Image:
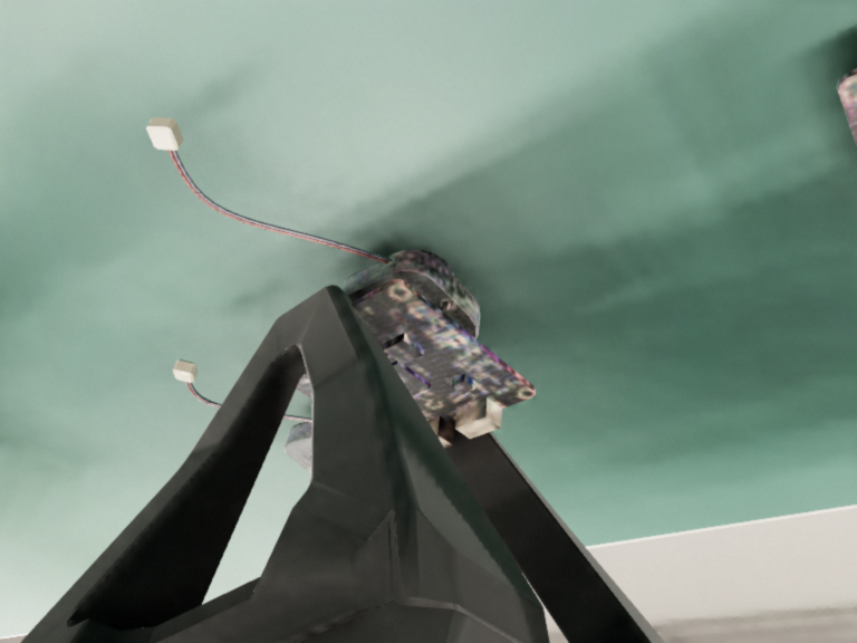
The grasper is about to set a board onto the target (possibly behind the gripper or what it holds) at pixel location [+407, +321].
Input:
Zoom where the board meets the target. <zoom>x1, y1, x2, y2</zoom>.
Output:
<zoom>200, 240, 590, 630</zoom>
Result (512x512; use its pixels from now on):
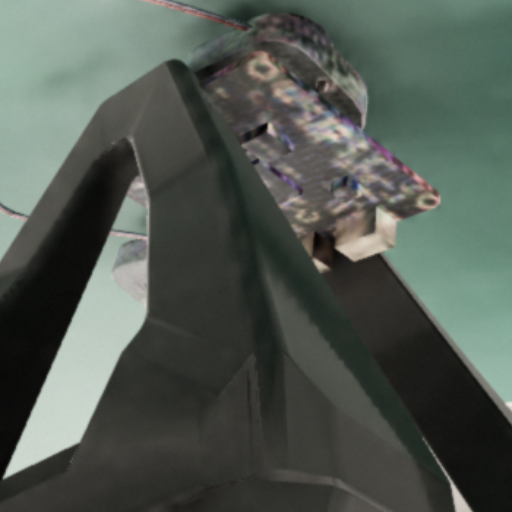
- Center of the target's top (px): (272, 107)
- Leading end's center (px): (258, 171)
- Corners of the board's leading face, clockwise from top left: (74, 150), (261, 43), (444, 192), (255, 265)
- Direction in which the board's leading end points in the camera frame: [0.10, -0.76, 0.64]
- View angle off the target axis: 49.4 deg
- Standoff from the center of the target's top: 12.1 mm
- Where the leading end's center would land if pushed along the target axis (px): (271, 108)

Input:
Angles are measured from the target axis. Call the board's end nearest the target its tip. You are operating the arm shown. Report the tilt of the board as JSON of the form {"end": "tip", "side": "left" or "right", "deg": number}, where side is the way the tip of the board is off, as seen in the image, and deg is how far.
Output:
{"end": "tip", "side": "left", "deg": 2.2}
